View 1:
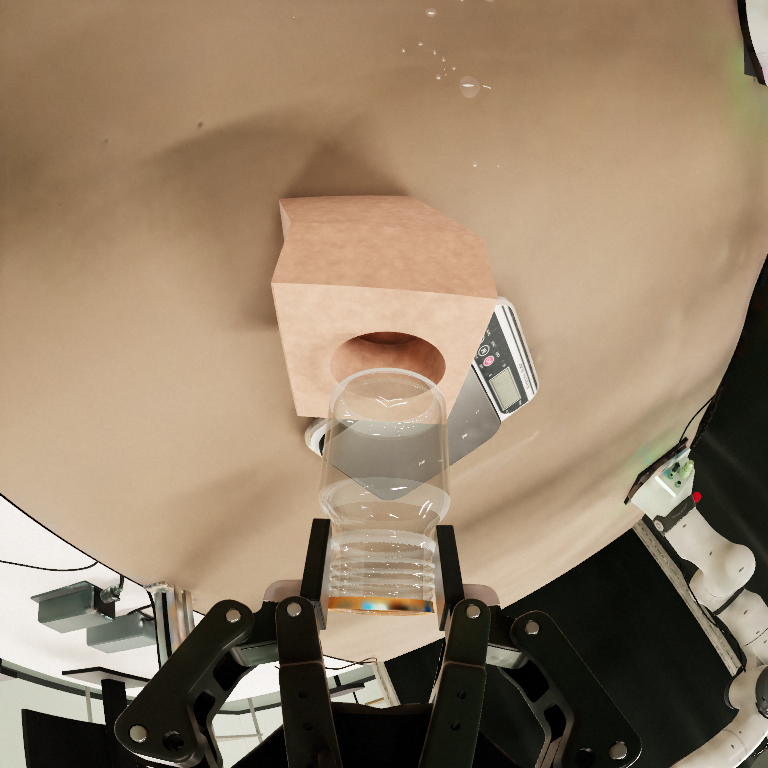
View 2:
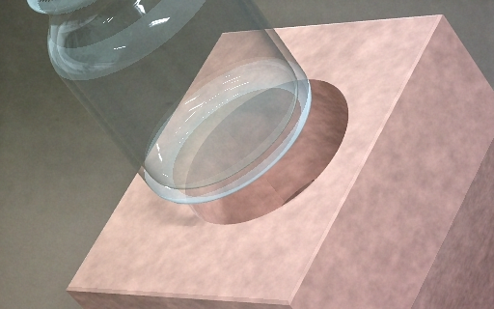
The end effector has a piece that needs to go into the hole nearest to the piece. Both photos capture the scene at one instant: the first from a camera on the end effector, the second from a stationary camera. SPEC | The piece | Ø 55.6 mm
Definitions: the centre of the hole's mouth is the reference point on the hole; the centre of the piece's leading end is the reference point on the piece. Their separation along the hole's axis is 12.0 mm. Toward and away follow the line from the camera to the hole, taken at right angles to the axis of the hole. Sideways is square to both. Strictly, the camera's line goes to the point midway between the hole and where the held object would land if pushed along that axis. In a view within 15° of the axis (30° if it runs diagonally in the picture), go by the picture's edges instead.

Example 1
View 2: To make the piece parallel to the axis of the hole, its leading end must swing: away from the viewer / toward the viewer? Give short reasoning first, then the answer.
Leading end at (235, 141)
50 mm back along its center line: (140, 16)
If it were straight, that would be at (139, 22)
The difference has a component of 3.7 px away from the viewer
At about 1.7 px/mm, that's 3.7 / 1.7 = 2.2 mm
Its tail end leans asin(2.2 / 50) = 3° that way, so its leading end points toward the viewer
Final answer: away
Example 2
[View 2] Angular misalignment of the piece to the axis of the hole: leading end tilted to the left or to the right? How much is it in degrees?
1 degree left
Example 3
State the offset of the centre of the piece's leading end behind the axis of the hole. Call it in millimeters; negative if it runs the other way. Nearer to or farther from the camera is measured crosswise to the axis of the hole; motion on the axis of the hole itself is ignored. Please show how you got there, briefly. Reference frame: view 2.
View 2: leading end at (235, 141), hole at (265, 150)
View 1: leading end at (388, 398), hole at (387, 369)
Let g be the gap along the axis, d the offset away from view 2's camera, and s the offset to the right in view 2
s ≈ -5.1 mm
In view 2 it looks 7.3 mm out along the axis: 0.83 g + 0.56 d = 7.3
In view 1 it looks 13.9 mm out along the axis: 0.81 g - 0.37 d - 0.45 s = 13.9
Solving: g = 12.1 mm, d = -4.9 mm
Final answer: -4.9
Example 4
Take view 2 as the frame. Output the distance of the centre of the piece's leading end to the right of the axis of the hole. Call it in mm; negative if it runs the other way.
-5.1
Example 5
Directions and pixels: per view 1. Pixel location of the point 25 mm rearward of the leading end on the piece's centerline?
(386, 444)
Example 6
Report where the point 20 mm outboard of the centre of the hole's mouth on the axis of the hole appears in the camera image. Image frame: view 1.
(386, 405)
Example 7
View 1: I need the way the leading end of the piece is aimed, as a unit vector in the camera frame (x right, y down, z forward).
[0.04, -0.80, 0.59]
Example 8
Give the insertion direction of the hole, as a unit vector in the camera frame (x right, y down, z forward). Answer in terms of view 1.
[0.02, -0.83, 0.55]
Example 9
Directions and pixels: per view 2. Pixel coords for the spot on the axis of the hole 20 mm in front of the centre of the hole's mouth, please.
(229, 105)
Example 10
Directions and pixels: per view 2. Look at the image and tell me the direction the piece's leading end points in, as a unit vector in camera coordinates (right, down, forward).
[0.52, 0.68, 0.51]
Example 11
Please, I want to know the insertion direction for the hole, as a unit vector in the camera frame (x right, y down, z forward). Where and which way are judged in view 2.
[0.53, 0.65, 0.55]
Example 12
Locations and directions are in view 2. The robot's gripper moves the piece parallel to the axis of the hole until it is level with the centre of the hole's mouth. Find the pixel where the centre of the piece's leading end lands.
(257, 168)
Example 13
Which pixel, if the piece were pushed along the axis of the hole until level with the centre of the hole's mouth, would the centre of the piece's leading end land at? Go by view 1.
(388, 378)
